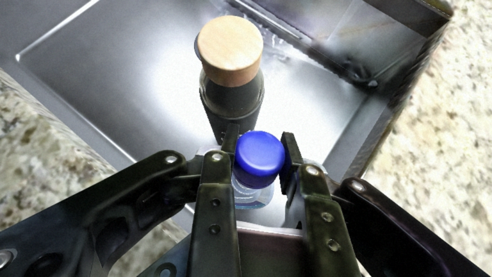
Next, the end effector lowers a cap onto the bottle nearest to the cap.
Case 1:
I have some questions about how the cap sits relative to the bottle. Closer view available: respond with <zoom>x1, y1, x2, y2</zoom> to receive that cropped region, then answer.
<zoom>200, 120, 300, 220</zoom>
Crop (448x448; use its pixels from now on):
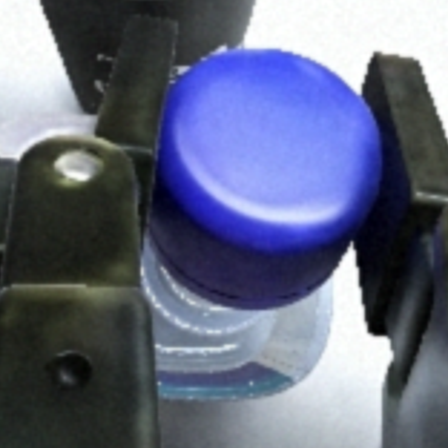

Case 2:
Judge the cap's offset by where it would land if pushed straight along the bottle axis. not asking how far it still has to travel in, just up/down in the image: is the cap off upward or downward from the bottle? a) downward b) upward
b

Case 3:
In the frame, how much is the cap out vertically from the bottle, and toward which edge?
2 mm, toward the top edge

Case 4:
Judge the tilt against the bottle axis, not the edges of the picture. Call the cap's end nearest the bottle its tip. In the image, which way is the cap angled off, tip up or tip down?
Tip down

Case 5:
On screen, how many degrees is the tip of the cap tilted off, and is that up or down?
18°, down

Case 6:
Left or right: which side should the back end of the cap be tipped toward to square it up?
Left
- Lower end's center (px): [246, 208]
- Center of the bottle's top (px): [219, 246]
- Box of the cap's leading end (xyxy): [140, 117, 349, 311]
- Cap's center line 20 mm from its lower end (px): [269, 141]
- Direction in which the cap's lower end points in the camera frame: [-0.11, 0.55, 0.83]
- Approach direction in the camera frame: [-0.05, 0.27, 0.96]

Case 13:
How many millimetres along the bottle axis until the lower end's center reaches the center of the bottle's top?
Hard to tell when looking along the axis: probably 36 to 53 mm. A side view would help.
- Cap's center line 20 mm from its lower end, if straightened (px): [261, 187]
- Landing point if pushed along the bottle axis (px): [227, 234]
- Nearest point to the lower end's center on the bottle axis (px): [236, 224]
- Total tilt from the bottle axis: 18°
